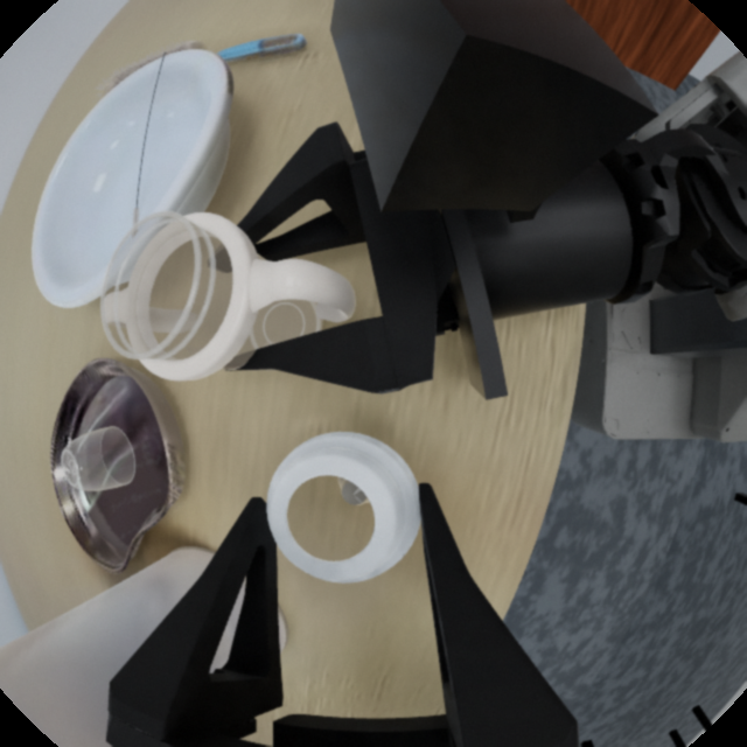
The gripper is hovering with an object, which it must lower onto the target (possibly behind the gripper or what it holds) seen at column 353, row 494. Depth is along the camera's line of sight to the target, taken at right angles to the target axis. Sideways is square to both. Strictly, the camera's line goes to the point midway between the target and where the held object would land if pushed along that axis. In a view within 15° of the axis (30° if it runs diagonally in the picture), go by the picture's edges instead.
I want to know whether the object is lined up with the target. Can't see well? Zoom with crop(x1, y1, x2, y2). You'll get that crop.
crop(270, 400, 500, 630)
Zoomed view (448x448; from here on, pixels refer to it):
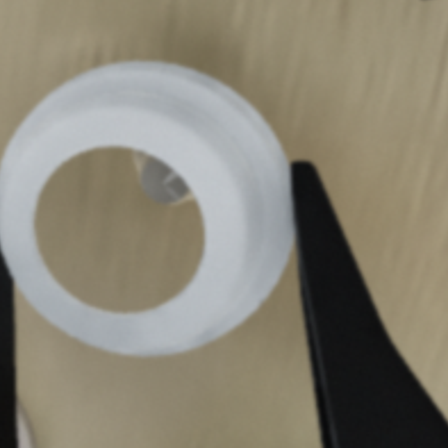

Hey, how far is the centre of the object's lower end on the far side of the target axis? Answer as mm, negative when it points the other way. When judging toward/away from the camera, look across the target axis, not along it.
0

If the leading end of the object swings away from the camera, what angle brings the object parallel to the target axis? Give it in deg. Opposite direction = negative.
-14

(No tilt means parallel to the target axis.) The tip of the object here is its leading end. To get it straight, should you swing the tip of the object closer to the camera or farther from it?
closer

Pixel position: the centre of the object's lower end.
(145, 208)

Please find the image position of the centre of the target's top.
(163, 182)

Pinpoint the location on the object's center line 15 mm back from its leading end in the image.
(128, 223)

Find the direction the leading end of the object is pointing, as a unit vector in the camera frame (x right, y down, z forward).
[0.10, 0.23, 0.97]

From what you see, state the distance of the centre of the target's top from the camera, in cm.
12.9 cm

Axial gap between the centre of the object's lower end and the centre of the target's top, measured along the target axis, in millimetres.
14 mm

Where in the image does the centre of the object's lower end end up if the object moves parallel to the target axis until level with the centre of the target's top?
(162, 181)

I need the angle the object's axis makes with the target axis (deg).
14
